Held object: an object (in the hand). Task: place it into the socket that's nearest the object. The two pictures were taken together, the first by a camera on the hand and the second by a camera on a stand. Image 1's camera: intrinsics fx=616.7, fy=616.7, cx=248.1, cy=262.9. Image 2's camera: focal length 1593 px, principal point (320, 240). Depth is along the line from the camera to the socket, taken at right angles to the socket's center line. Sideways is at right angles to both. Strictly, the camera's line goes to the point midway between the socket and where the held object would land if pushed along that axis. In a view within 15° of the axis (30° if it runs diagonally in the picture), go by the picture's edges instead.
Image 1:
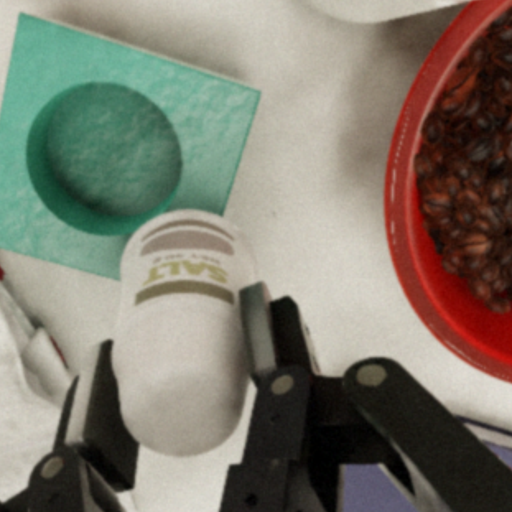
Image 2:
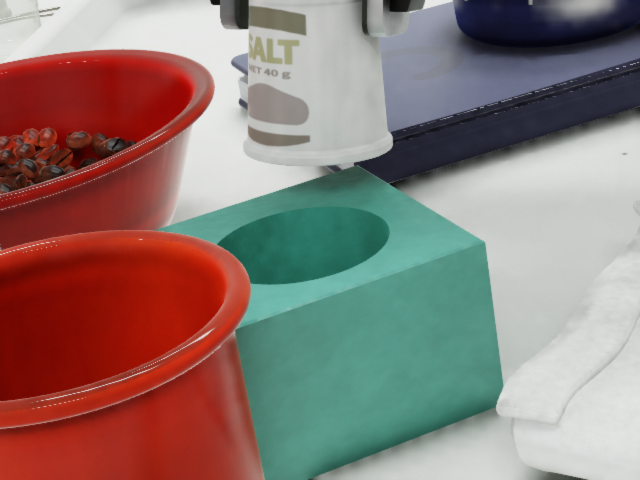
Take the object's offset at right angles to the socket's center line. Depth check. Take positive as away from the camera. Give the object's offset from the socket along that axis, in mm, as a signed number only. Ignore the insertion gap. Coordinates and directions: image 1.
+20.4

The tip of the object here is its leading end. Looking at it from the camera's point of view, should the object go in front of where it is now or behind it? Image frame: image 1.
front

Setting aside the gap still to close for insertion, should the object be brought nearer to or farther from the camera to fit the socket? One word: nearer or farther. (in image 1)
nearer

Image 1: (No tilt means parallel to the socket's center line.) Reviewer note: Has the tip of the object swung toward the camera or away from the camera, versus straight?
The tip has swung 8.5° toward the camera.

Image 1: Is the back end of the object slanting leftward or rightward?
It slants rightward.

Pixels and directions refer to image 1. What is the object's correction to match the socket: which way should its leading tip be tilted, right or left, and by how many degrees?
Right, 4.2 degrees

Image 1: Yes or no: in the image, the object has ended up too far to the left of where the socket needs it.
No

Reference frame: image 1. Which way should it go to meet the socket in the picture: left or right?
Left
